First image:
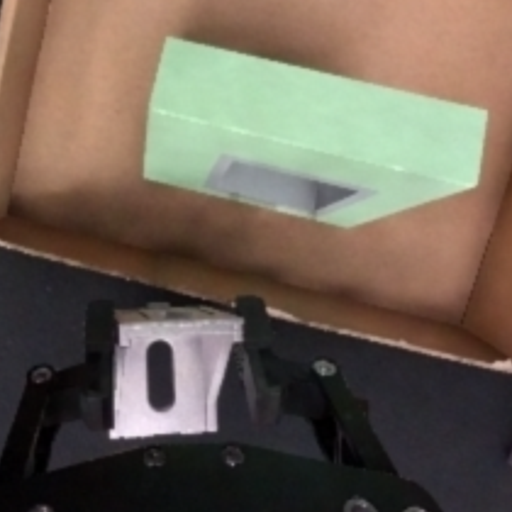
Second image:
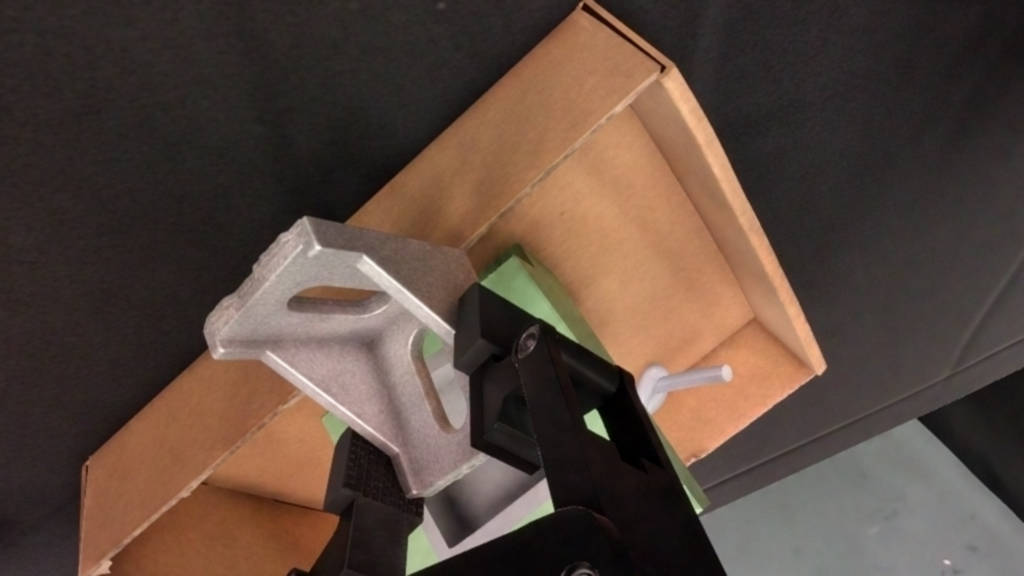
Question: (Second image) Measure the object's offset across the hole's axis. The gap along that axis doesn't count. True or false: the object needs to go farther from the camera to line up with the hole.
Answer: True
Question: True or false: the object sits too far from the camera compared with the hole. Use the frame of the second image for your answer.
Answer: False
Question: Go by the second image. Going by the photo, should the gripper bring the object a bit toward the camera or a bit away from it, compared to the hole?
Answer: A bit away from the camera, 18.2 mm.
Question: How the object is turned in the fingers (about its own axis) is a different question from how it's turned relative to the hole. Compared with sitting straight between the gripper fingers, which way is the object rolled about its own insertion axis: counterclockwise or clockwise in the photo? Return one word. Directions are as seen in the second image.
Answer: clockwise
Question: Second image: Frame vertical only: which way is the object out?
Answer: Toward the top
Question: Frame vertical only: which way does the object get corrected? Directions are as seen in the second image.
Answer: Toward the bottom
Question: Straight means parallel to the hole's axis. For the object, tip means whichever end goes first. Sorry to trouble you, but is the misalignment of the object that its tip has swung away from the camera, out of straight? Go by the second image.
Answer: No
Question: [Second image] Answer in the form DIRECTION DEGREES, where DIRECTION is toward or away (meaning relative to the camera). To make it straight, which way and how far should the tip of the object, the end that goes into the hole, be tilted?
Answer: away 15
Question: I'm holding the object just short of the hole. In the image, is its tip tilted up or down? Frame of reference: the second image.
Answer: Up
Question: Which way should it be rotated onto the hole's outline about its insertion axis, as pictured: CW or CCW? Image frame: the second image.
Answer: CCW
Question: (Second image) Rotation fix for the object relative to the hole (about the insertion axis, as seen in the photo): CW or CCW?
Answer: CCW
